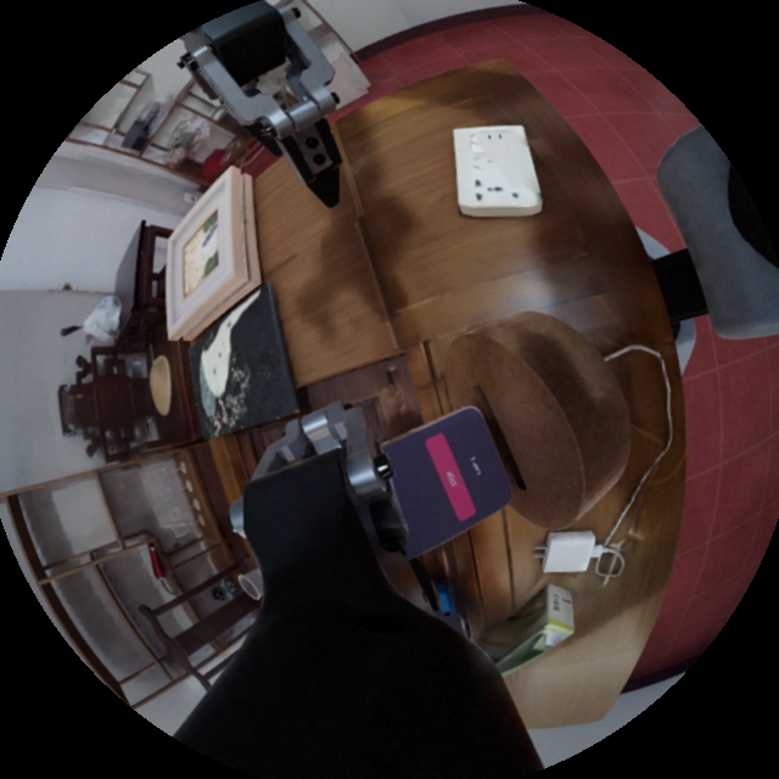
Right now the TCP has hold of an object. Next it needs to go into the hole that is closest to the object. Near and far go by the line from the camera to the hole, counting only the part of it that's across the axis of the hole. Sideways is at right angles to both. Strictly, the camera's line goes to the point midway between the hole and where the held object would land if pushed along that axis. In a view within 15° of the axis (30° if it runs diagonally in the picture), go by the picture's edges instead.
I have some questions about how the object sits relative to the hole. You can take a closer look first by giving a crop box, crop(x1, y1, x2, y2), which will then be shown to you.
crop(330, 300, 560, 530)
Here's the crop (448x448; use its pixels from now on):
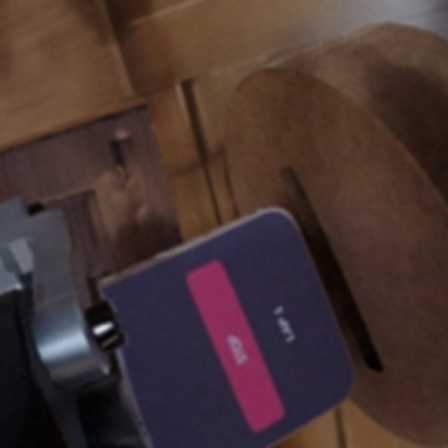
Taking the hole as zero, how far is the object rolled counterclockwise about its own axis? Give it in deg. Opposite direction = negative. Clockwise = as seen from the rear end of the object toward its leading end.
0
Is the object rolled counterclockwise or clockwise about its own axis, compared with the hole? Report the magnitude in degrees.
0°
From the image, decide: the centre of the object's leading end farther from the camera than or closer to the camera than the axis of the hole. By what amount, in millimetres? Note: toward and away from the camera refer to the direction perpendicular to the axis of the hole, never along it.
Farther, 10.3 mm
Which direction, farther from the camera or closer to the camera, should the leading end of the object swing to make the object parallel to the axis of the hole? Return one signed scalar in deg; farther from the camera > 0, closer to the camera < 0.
-4
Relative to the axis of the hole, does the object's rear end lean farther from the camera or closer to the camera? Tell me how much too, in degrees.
Closer, 4°
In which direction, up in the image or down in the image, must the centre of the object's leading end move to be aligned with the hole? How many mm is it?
Up, 4.9 mm
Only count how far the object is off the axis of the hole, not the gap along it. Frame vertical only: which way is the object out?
Toward the bottom
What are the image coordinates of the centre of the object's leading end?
(324, 295)
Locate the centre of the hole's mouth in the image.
(334, 273)
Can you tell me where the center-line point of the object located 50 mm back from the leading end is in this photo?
(200, 363)
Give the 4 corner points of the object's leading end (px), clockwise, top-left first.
(284, 214), (294, 211), (360, 375), (348, 372)
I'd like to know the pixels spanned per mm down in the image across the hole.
2.9
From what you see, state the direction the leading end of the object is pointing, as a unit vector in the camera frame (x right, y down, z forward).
[0.90, -0.37, 0.21]
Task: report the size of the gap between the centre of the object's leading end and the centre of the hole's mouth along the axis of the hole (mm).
3.1 mm
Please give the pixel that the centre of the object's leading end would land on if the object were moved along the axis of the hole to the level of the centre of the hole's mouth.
(331, 291)
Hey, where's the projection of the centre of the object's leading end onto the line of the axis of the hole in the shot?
(327, 277)
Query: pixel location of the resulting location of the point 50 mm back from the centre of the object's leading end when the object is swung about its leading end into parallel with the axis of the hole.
(200, 367)
